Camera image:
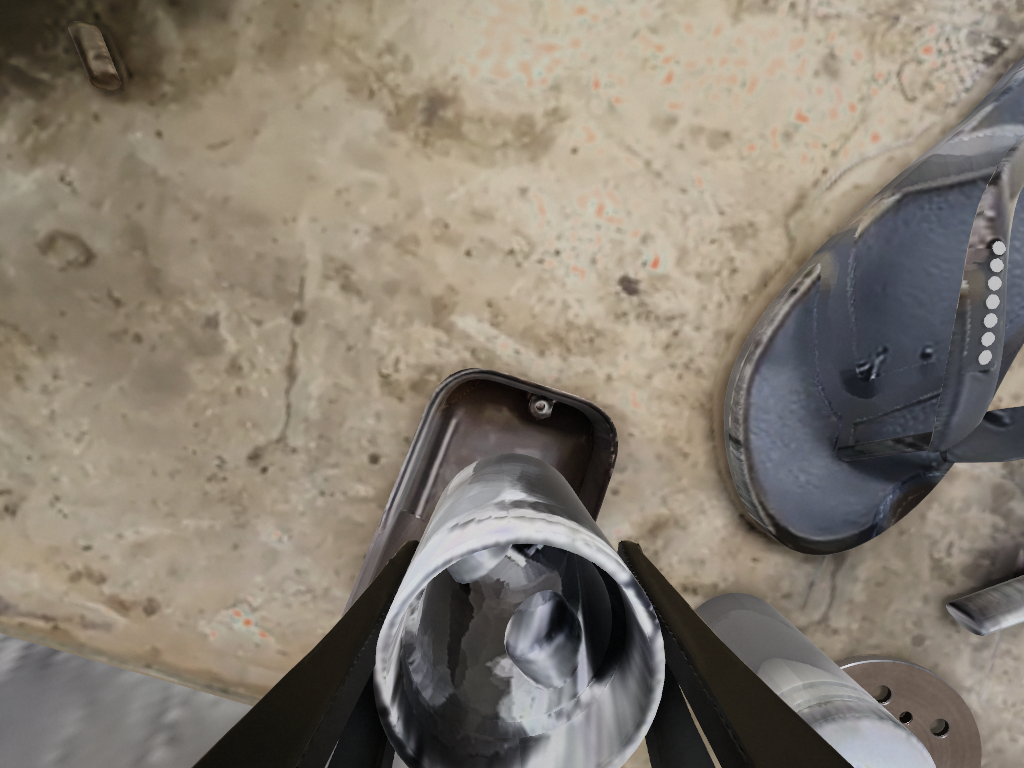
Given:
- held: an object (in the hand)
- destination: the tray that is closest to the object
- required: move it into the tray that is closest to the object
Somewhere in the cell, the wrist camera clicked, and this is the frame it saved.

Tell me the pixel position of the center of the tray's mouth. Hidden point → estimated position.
x=471, y=556

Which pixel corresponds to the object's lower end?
x=506, y=525

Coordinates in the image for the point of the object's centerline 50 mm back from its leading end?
x=496, y=634

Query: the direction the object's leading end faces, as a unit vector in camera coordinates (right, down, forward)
[0.02, -0.06, 1.00]

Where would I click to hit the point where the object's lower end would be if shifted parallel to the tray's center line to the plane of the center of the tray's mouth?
x=507, y=501

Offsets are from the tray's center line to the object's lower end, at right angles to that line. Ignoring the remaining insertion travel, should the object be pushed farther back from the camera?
Yes.

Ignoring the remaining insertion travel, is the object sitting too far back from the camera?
No.

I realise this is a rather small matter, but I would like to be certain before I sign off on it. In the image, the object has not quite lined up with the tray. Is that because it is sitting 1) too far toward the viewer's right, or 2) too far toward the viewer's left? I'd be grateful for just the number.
1

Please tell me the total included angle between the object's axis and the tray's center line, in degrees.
0 degrees
